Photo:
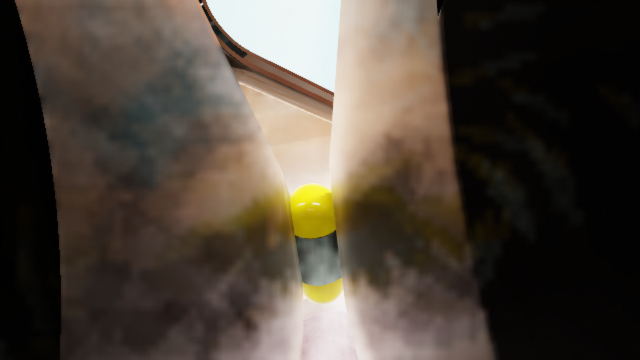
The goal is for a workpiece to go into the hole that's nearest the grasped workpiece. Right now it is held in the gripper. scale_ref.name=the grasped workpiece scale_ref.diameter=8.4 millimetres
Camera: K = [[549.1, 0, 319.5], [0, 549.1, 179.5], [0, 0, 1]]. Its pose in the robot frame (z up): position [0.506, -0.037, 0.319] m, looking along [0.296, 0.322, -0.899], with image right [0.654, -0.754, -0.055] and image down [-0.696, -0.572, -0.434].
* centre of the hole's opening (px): (331, 338)
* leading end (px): (324, 298)
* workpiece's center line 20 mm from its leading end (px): (310, 197)
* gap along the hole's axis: 6.1 mm
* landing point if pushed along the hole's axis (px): (327, 324)
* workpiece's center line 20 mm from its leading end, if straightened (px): (312, 197)
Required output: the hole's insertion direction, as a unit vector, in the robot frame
[-0.39, -0.40, -0.83]
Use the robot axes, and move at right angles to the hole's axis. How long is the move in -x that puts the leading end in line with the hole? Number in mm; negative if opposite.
1.6
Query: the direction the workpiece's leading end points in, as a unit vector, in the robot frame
[-0.39, -0.42, -0.82]
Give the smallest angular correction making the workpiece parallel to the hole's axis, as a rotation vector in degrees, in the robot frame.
[1, 0, 0]
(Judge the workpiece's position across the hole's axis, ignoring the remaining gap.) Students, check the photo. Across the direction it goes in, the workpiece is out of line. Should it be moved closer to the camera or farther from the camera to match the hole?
Closer
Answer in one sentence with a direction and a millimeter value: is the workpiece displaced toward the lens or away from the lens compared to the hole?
It is displaced 3.3 mm away from the lens.
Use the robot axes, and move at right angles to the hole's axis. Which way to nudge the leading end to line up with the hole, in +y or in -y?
-y
